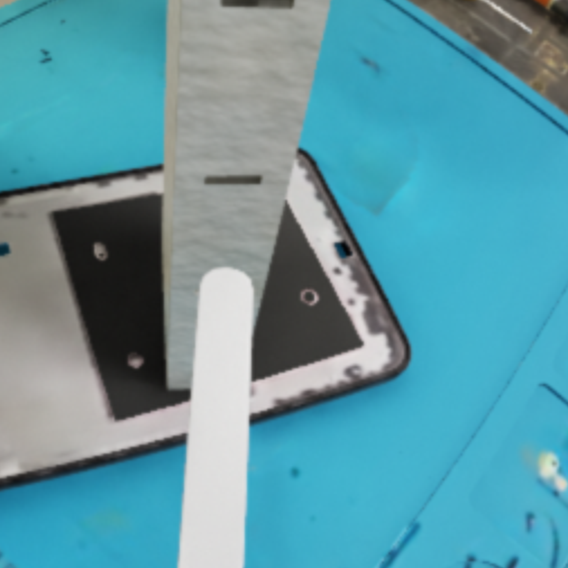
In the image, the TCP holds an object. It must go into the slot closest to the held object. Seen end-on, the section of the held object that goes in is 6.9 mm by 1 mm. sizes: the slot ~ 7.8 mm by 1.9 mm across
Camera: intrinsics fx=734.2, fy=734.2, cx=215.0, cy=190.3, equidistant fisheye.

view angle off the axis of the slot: 52 degrees
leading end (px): [227, 269]
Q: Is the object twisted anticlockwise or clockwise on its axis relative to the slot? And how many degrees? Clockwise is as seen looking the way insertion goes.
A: clockwise, 1 degree
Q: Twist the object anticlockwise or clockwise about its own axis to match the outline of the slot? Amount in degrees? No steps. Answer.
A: anticlockwise, 1 degree
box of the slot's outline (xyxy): [204, 175, 262, 184]
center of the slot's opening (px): [233, 180]
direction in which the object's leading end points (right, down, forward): [0.05, -0.81, 0.58]
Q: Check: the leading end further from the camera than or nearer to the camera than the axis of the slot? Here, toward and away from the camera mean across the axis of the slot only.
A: further
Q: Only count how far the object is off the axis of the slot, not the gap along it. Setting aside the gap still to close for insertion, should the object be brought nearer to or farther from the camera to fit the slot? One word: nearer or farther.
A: nearer
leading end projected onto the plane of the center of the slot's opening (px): [220, 188]
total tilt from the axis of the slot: 7 degrees
